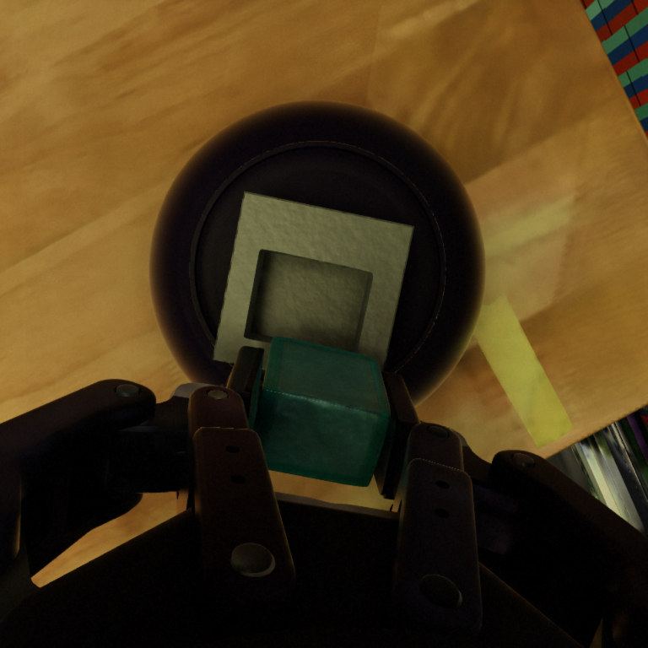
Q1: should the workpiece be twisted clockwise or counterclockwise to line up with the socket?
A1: counterclockwise
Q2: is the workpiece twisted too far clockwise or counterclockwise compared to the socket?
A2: clockwise
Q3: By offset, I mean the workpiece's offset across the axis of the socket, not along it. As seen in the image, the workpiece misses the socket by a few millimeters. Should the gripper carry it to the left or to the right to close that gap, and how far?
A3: To the left, 3 mm
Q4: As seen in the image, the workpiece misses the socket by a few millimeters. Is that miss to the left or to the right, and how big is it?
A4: To the right, 3 mm
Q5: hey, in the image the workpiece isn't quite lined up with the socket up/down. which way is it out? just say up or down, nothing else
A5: down
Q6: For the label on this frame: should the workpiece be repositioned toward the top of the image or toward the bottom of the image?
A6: Top
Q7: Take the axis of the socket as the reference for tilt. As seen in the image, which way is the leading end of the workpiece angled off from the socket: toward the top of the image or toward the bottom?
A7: top
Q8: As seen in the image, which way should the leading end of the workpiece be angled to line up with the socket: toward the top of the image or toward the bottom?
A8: bottom
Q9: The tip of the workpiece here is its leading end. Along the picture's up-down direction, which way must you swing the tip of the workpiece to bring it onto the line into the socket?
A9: Downward
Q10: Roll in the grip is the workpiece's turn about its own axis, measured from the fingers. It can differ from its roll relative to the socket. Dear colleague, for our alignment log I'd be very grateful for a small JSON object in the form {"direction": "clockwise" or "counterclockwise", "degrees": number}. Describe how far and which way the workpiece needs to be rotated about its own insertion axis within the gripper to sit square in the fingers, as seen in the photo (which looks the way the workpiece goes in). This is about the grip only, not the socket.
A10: {"direction": "counterclockwise", "degrees": 2}
